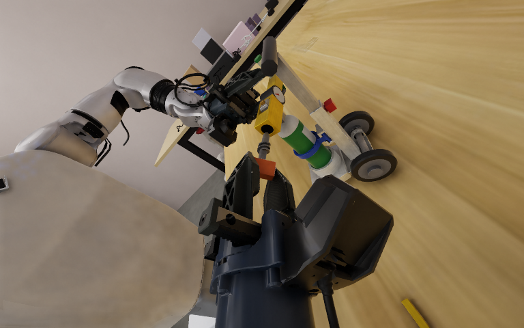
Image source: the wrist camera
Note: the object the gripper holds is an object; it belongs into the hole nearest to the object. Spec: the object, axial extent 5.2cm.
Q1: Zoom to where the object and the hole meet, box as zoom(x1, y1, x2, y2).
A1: zoom(220, 70, 320, 170)
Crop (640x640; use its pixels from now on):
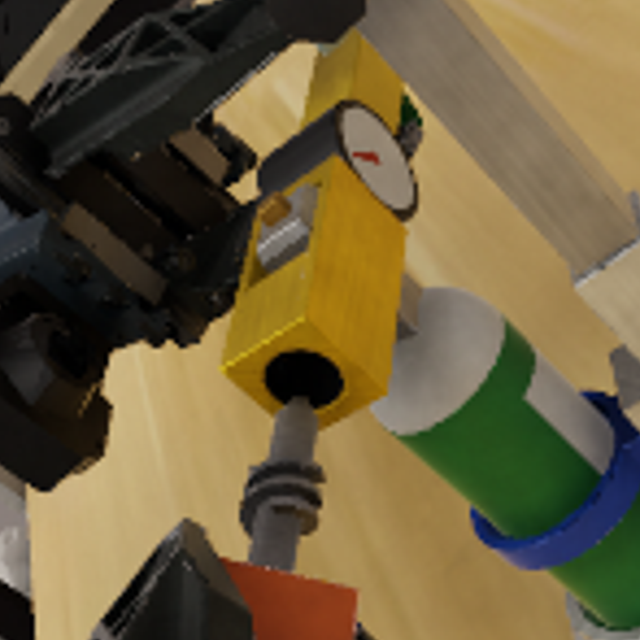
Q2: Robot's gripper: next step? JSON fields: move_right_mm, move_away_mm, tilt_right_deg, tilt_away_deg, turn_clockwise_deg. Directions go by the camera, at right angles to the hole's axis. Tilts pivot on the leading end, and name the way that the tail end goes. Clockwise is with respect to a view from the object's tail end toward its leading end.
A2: {"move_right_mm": -0.2, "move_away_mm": -1.9, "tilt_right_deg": 1, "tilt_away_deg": -1, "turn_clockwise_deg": 0}
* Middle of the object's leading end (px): (301, 400)
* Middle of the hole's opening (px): (302, 382)
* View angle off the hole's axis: 44.7 deg
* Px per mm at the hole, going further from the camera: 4.5
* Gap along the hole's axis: 2.3 mm
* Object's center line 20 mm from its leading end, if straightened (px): (284, 495)
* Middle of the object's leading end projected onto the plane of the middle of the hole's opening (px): (302, 390)
